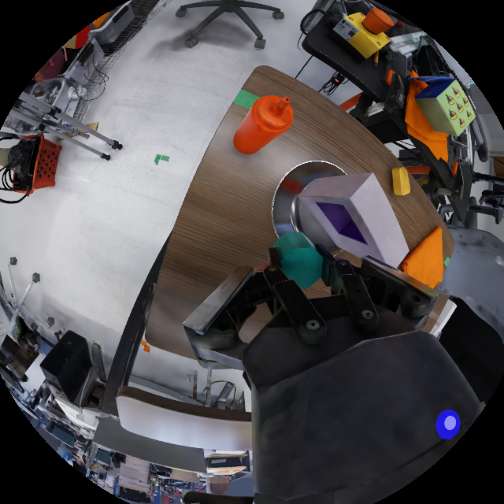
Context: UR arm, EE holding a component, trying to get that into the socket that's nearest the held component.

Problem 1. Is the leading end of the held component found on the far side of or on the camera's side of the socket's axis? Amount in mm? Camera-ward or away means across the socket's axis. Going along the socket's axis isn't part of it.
Can't tell exactly from this view: probably between 9.0 mm to the camera's side and 4.0 mm to the far side. A closer look or another angle would help.
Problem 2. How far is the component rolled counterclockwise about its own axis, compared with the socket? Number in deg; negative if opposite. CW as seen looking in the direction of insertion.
2
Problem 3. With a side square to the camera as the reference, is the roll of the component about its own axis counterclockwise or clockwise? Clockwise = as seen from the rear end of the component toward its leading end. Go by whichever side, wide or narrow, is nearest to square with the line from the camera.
Clockwise
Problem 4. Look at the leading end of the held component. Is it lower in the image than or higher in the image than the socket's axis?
Higher
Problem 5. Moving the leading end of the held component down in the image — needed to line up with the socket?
Yes
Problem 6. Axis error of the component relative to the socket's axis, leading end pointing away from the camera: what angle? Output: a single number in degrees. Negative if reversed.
-12
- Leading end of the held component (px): (312, 244)
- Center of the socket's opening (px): (340, 221)
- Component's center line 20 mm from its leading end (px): (295, 259)
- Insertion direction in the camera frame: [0.71, -0.70, -0.10]
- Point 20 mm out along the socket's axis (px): (326, 237)
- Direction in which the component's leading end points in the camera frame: [0.66, -0.69, -0.30]
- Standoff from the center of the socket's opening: 33.9 mm
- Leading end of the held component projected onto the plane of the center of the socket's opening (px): (337, 217)
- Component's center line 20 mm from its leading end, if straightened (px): (295, 260)
